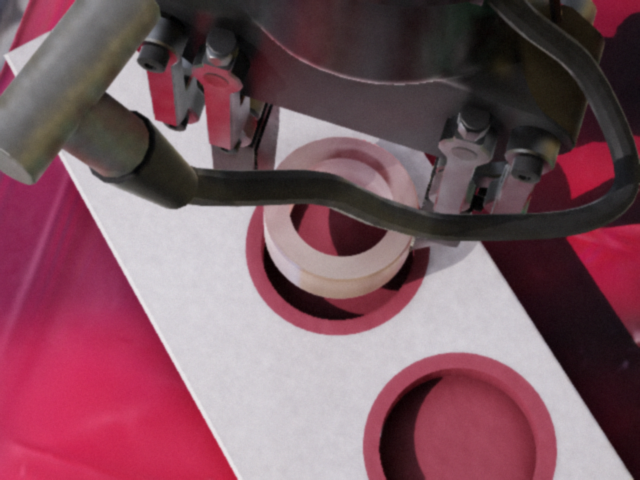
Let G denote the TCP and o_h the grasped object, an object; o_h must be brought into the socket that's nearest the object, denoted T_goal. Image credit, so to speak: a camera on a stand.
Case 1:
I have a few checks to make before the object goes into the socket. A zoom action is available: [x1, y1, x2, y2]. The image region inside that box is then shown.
[220, 120, 530, 430]
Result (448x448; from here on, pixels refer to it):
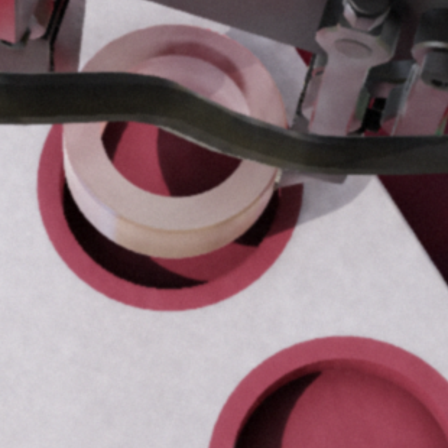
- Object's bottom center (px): (171, 155)
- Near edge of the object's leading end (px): (179, 258)
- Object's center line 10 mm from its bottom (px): (173, 137)
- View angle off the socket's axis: 17 degrees
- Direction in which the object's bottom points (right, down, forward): [-0.04, 0.33, 0.94]
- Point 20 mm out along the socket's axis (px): (167, 149)
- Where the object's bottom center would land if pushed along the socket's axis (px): (171, 164)
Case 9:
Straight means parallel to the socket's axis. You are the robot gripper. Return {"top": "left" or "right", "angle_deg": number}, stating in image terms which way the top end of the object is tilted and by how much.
{"top": "right", "angle_deg": 4}
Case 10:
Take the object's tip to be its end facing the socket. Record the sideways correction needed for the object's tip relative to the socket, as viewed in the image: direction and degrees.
Right, 4°
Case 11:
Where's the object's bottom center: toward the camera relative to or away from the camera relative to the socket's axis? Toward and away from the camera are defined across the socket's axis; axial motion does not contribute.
Away
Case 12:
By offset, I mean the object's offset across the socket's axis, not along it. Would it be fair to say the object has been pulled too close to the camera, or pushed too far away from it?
pushed
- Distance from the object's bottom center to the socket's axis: 3.5 mm
